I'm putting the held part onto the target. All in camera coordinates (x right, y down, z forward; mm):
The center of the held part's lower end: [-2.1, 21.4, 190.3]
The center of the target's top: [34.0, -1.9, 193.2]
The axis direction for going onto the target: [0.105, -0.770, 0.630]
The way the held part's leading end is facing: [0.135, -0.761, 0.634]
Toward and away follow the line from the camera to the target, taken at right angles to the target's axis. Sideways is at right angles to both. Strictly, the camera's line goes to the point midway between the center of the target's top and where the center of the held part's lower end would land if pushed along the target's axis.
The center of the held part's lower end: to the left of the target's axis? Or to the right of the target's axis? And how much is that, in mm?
left, 34.1 mm
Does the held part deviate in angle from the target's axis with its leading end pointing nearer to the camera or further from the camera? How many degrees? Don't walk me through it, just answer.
further, 0.5 degrees
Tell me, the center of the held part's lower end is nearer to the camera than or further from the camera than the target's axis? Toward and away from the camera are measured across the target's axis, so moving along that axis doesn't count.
further
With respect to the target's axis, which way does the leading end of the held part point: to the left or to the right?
right
